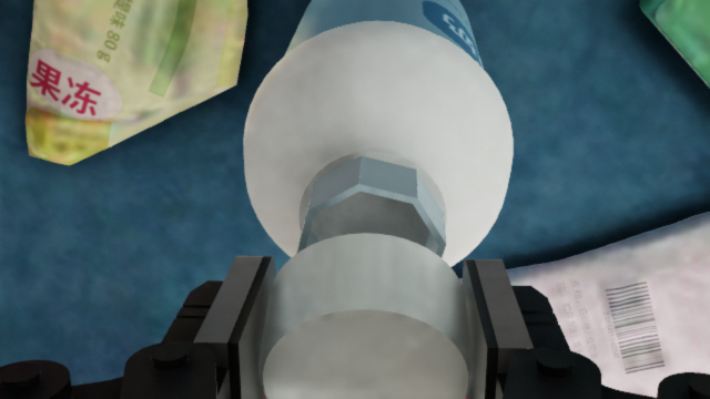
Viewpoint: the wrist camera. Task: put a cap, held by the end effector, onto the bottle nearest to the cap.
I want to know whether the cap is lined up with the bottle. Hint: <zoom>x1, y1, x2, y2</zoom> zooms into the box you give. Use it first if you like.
<zoom>180, 49, 530, 399</zoom>
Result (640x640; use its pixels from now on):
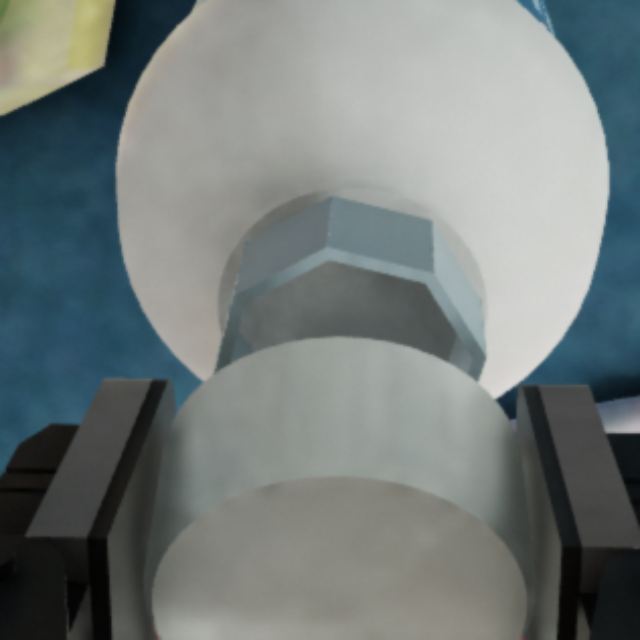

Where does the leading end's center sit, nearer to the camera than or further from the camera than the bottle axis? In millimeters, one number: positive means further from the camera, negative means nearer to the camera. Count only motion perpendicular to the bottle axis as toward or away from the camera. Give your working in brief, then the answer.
Leading end at (341, 475), bottle at (347, 372)
Gap along the axis ≈ 17.7 mm
Pushed straight on, it lands at (347, 386)
Its miss has a component of 13.6 px further from the camera
Scale that way ≈ 7.85 px/mm
Offset = 13.6 / 7.85 = 1.7 mm
So: 1.7

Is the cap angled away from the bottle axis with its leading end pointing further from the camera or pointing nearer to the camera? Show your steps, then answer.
If it were straight, the cap would be seen about 34° from end-on
It's seen about 45° from end-on
Its tail end leans 45 - 34 = 11° further from the camera, so its leading end points nearer to the camera
So: nearer

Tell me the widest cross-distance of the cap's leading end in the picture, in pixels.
360

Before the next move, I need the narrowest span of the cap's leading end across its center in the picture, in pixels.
258

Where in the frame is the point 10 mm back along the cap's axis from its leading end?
(340, 550)

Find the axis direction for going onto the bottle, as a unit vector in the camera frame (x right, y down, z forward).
[0.05, -0.44, 0.90]

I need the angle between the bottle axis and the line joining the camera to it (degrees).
30

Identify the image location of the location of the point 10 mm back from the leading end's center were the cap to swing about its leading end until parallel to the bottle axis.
(337, 535)
